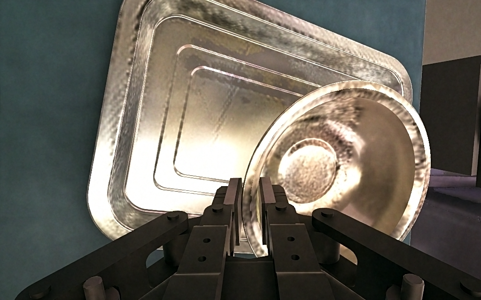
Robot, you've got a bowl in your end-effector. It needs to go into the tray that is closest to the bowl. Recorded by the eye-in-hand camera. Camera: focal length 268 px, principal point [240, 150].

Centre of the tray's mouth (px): [281, 140]
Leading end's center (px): [308, 171]
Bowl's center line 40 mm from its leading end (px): [343, 190]
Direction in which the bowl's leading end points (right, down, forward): [-0.29, -0.22, 0.93]
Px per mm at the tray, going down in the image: 1.3
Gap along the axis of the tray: 14.4 mm
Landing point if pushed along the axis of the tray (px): [298, 167]
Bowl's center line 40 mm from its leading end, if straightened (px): [345, 184]
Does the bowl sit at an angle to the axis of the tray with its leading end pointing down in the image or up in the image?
Up
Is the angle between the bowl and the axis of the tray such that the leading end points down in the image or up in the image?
Up
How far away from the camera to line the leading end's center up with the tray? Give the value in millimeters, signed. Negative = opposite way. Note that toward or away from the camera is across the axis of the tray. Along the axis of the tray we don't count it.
-21.1
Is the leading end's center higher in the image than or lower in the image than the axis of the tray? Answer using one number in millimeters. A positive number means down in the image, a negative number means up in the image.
16.7
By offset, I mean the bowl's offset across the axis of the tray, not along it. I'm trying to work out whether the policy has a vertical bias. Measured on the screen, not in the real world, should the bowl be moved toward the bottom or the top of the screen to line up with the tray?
Top
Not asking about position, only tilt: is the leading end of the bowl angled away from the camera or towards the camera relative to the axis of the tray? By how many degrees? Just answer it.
Away, 1°
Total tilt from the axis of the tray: 6°
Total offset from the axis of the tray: 26.9 mm
